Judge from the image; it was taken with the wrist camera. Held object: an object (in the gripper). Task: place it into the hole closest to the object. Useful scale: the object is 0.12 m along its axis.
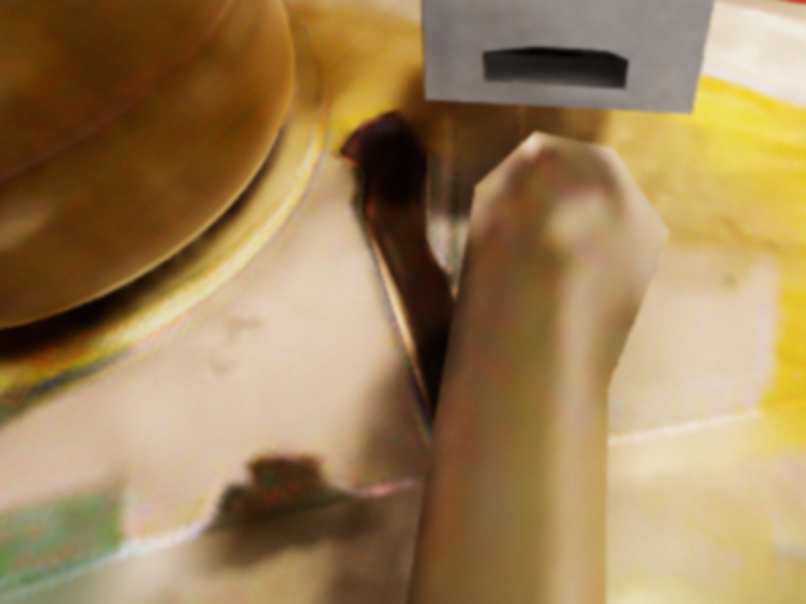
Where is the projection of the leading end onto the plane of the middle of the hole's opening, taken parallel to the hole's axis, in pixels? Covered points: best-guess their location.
(561, 60)
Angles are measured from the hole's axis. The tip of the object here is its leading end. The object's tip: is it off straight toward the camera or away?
Toward, by 19°.
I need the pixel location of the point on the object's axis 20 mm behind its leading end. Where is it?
(564, 336)
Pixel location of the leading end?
(568, 142)
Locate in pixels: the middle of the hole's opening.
(555, 66)
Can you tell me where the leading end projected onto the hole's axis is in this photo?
(559, 149)
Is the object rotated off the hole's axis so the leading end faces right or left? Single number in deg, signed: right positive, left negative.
4
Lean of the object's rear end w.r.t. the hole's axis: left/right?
left
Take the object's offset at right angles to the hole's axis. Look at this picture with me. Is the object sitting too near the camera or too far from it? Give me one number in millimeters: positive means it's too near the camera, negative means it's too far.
+0.8 mm
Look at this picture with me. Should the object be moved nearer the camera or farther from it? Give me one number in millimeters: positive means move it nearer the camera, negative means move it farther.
-0.8 mm
